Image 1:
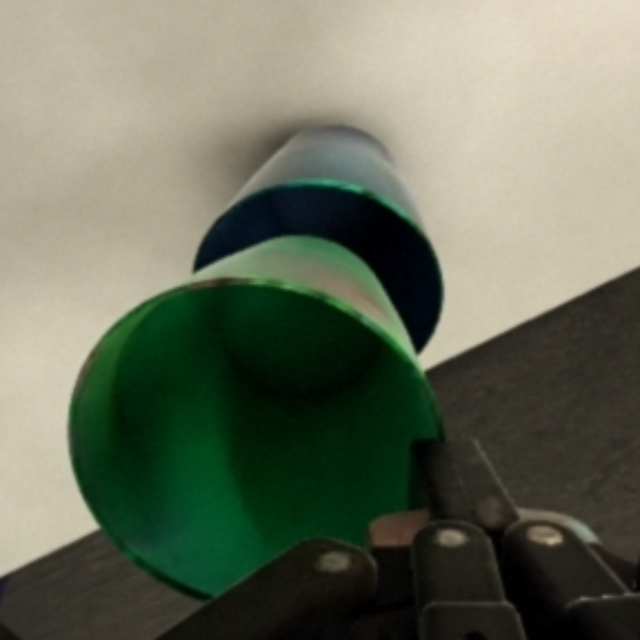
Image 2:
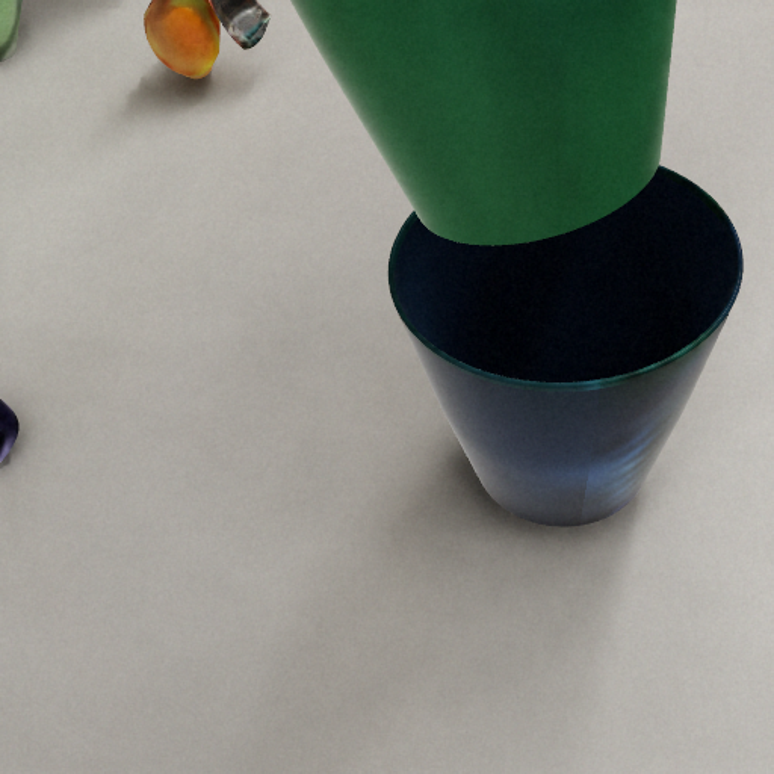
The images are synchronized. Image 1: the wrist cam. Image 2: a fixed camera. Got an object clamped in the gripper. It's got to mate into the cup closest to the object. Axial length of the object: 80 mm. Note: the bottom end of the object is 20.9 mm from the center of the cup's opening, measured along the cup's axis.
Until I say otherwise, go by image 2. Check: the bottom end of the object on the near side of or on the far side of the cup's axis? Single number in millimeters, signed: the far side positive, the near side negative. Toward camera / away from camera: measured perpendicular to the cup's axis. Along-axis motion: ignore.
+1.4

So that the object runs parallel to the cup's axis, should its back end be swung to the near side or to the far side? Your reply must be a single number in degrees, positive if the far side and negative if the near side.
-8

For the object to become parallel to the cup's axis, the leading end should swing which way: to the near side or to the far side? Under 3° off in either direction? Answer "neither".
far side

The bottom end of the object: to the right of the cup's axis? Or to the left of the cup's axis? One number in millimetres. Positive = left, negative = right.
+5.4

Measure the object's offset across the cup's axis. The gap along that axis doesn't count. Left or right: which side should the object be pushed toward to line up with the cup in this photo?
right

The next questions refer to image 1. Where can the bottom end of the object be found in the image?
[299, 321]

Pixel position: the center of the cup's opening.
[315, 297]

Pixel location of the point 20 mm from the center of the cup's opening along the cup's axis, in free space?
[309, 334]

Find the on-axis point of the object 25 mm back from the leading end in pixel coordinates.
[289, 355]

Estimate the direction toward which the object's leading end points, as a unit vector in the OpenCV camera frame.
[0.16, -0.38, 0.91]

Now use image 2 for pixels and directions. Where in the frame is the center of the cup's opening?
[558, 252]

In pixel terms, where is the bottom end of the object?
[533, 174]

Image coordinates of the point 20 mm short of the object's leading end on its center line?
[513, 85]

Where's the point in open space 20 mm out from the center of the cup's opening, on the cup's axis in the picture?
[559, 181]

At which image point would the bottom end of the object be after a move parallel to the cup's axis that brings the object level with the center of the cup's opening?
[534, 249]

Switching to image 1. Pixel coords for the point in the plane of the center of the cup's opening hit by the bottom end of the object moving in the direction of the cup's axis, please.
[306, 284]

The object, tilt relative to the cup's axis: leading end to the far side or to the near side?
far side

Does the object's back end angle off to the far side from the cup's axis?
no
